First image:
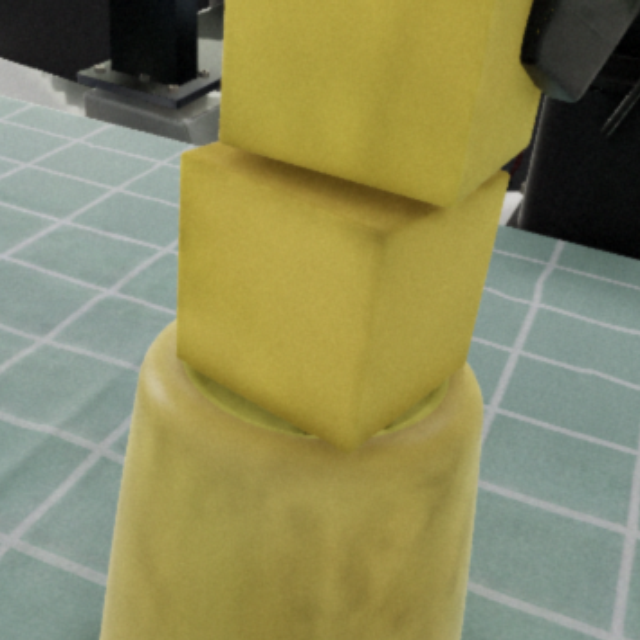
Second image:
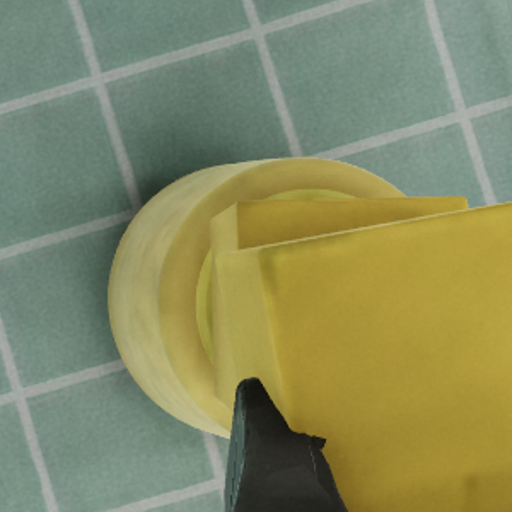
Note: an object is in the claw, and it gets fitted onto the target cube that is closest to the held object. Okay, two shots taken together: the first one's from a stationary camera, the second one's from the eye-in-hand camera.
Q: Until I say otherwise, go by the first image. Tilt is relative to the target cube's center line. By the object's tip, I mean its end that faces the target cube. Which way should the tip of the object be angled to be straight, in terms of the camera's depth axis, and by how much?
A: Away from the camera, 2°

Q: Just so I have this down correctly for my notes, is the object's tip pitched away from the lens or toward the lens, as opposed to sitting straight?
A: Toward

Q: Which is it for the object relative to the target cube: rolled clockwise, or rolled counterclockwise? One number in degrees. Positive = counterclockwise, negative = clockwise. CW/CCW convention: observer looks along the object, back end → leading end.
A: 9

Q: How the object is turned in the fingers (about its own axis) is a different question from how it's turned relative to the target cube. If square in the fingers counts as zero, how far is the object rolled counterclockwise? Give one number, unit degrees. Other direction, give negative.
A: 12

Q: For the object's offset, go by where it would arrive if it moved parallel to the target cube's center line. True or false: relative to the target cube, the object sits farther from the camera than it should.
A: True

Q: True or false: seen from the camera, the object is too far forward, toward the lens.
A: False
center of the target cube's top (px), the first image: (350, 161)
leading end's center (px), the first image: (381, 146)
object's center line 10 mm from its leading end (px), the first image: (391, 76)
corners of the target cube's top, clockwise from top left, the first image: (176, 150), (326, 106), (514, 171), (384, 237)
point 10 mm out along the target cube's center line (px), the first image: (360, 92)
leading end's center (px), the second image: (350, 347)
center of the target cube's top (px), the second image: (356, 311)
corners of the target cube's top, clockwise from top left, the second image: (235, 198), (470, 194), (479, 426), (241, 428)
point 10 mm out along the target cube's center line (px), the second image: (376, 312)
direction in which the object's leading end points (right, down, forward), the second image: [0.01, 0.04, 1.00]
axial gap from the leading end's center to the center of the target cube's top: 2 mm
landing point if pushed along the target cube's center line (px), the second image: (347, 346)
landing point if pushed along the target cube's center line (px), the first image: (380, 156)
